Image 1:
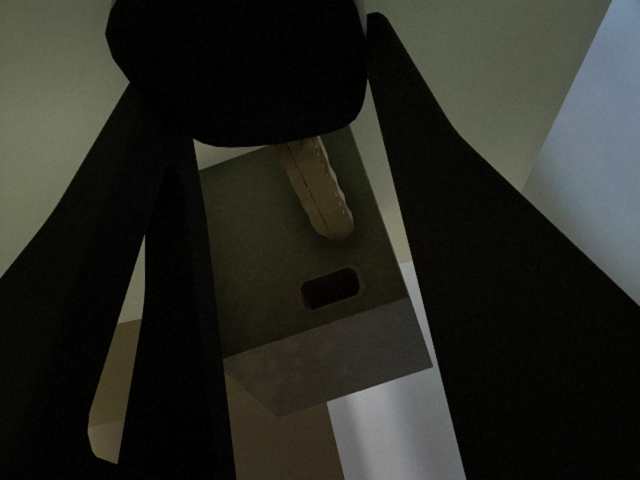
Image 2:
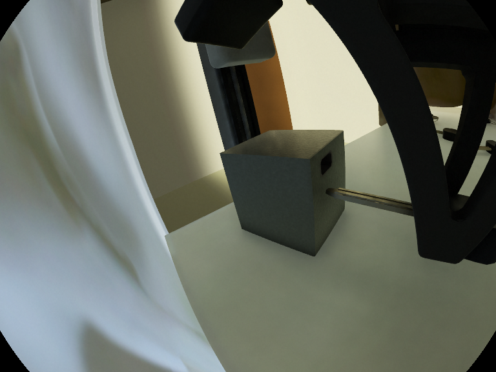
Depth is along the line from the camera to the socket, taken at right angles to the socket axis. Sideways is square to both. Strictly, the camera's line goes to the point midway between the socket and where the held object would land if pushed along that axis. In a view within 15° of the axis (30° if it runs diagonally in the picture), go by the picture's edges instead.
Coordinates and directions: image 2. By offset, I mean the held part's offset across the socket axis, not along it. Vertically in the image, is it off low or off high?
Low

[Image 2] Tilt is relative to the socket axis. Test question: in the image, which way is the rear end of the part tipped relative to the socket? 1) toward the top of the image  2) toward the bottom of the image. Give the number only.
2

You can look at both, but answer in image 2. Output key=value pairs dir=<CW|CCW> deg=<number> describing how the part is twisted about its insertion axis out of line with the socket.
dir=CW deg=14

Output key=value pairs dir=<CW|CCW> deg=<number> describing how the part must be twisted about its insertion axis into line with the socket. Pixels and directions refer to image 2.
dir=CCW deg=14

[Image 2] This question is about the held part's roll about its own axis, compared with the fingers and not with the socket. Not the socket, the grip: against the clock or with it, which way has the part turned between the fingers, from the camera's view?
with

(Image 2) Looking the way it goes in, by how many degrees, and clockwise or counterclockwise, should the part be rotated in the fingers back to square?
It should be rotated 6° counterclockwise back to square.

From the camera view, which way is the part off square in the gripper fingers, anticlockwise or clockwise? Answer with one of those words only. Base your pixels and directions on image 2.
clockwise
